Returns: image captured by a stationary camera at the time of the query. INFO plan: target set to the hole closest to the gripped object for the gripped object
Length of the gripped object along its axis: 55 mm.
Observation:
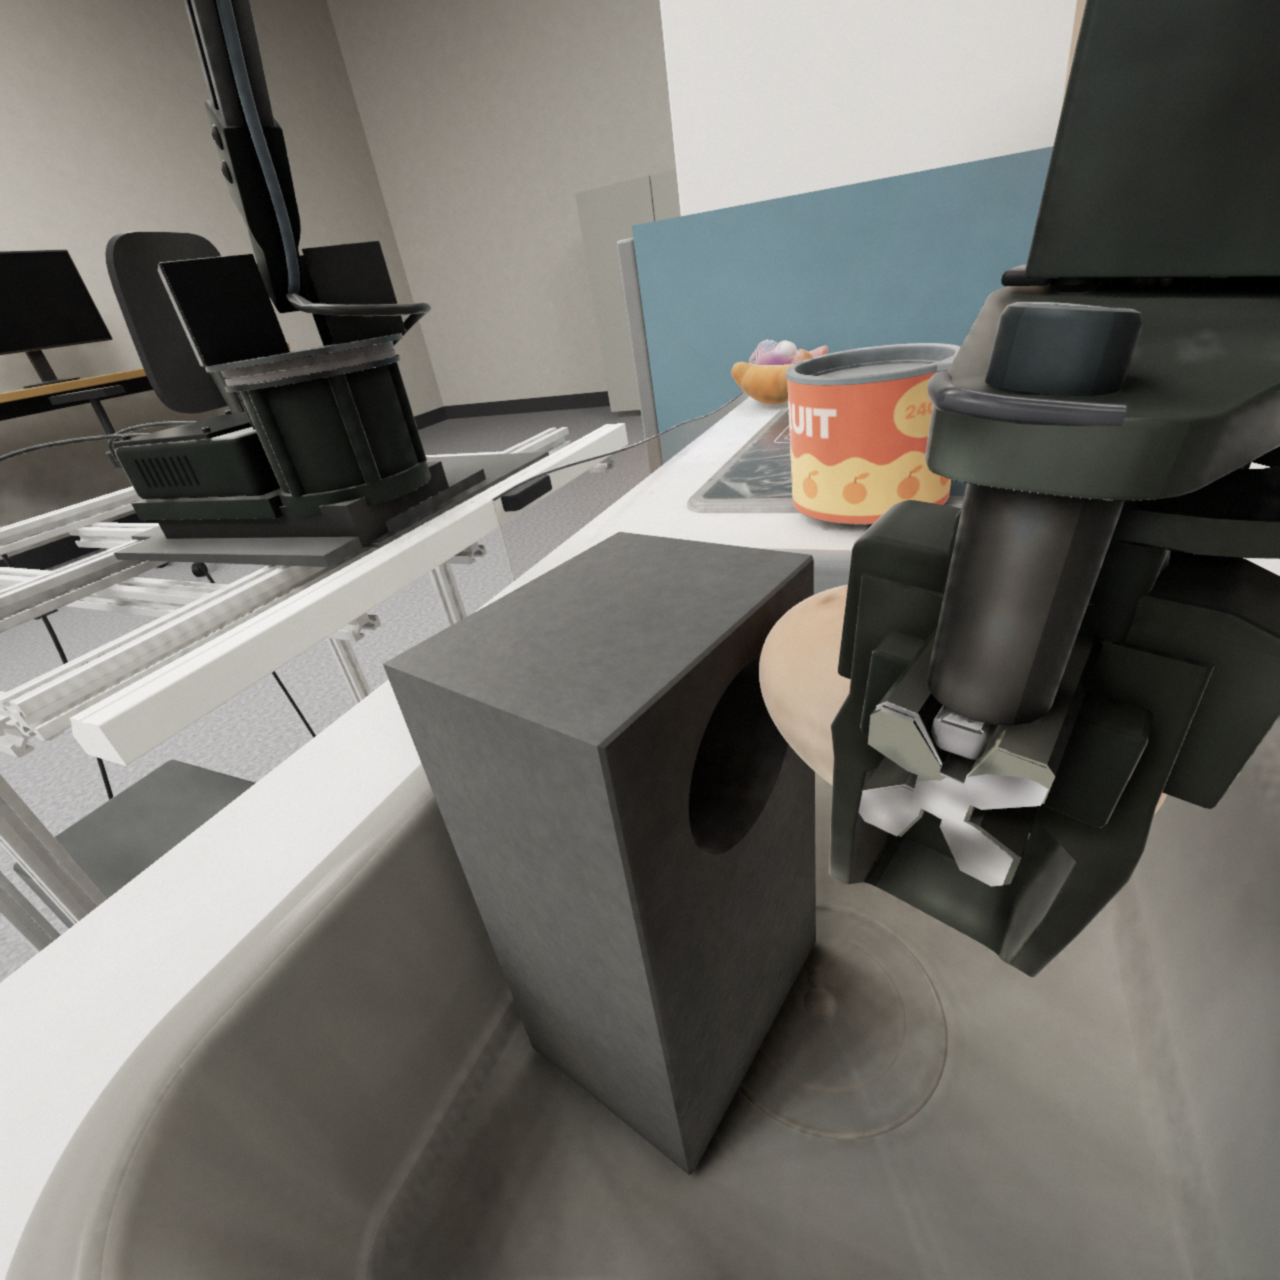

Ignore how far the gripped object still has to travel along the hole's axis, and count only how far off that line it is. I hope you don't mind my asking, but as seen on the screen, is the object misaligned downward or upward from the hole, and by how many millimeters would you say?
Upward, 19.7 mm

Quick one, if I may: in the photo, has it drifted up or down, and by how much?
Up, 19.7 mm

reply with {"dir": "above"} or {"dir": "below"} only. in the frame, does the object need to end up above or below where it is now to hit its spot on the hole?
{"dir": "below"}

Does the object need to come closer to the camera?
No.

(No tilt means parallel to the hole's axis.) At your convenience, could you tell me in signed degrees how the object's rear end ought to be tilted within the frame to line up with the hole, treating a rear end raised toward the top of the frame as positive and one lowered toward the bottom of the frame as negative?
+8°

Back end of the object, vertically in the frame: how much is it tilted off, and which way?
8°, down

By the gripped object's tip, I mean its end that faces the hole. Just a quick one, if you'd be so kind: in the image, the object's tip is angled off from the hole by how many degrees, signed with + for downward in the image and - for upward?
-8°
